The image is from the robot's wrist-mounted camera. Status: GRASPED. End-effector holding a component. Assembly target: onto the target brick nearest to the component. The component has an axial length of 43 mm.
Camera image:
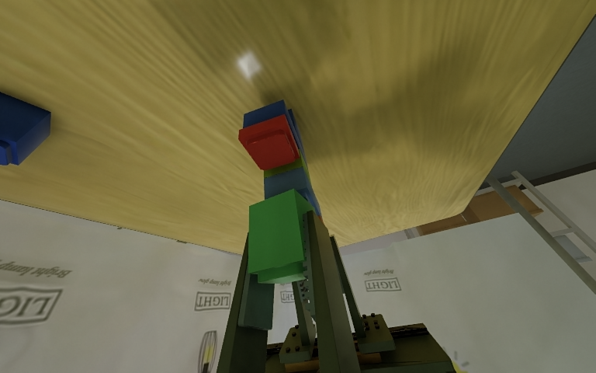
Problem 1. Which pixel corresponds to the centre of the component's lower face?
[283, 206]
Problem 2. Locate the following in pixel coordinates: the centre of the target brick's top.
[271, 154]
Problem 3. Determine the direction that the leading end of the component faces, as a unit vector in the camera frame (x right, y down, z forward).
[-0.13, -0.83, 0.54]
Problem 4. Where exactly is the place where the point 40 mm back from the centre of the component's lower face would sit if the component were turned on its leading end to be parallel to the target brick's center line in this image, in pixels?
[290, 272]
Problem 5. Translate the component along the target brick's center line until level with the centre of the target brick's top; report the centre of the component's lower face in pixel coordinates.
[280, 172]
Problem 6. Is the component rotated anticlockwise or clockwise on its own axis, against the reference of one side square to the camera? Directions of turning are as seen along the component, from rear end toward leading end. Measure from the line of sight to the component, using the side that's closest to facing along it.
anticlockwise
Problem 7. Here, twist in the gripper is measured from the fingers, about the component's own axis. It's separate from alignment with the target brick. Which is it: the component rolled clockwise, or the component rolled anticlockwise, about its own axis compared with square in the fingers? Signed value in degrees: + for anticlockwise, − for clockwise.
0
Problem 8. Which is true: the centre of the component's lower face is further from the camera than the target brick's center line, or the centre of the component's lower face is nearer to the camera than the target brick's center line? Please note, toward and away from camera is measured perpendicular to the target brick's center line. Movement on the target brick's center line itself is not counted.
further
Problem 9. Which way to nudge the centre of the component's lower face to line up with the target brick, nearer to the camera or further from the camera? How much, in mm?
nearer, 19 mm
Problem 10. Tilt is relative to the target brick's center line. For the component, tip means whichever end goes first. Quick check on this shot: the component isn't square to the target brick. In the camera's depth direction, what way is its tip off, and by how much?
Toward the camera, 2°
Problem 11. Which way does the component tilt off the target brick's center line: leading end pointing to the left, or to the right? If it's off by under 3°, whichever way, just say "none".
none
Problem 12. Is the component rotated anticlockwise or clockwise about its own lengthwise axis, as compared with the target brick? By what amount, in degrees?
anticlockwise, 11°
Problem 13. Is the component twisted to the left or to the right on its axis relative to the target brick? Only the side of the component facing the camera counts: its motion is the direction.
left
